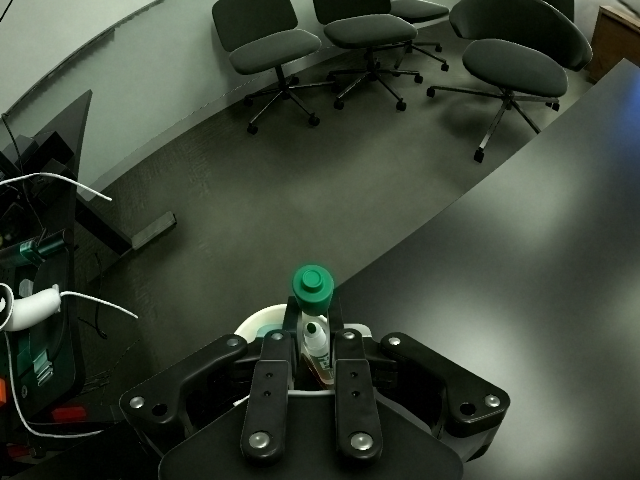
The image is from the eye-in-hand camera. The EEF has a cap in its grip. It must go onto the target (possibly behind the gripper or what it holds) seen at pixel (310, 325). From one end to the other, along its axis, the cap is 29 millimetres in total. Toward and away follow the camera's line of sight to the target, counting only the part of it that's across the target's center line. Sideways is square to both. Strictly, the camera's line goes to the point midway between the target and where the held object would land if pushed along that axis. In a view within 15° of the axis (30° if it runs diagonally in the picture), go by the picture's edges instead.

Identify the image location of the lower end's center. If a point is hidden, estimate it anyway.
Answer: (313, 301)
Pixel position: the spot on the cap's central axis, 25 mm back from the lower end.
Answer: (312, 280)
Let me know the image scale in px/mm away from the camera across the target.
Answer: 1.6
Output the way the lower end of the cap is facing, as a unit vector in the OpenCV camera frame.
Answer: [0.01, 0.56, 0.83]
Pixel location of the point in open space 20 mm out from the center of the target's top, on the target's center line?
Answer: (302, 314)
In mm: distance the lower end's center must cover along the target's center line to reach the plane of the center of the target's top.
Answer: 27.3 mm
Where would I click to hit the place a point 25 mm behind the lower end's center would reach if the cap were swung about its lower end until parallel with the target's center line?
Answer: (302, 281)
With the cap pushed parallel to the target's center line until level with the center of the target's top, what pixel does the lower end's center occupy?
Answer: (322, 318)
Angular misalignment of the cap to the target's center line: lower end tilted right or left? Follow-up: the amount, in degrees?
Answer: left, 9 degrees
